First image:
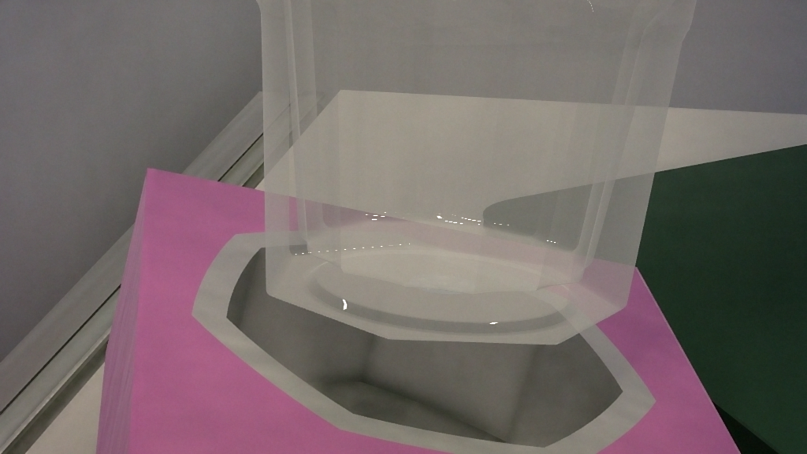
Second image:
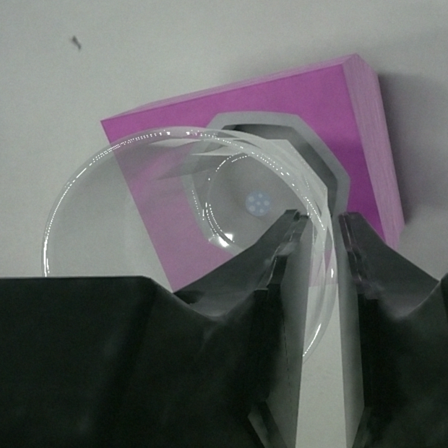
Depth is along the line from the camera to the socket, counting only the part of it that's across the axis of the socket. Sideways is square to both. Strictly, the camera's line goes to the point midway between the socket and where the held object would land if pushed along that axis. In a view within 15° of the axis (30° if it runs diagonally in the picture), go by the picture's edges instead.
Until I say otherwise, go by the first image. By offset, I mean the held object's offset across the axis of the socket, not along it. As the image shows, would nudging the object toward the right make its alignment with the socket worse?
Yes

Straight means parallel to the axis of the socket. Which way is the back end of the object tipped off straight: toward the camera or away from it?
The back end is tipped away from the camera.

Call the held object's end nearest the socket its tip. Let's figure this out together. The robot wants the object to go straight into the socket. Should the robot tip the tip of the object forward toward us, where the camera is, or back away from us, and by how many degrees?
Back away from us, 7 degrees.

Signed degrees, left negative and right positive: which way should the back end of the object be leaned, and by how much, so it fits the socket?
+11°

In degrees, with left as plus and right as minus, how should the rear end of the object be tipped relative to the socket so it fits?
-11°
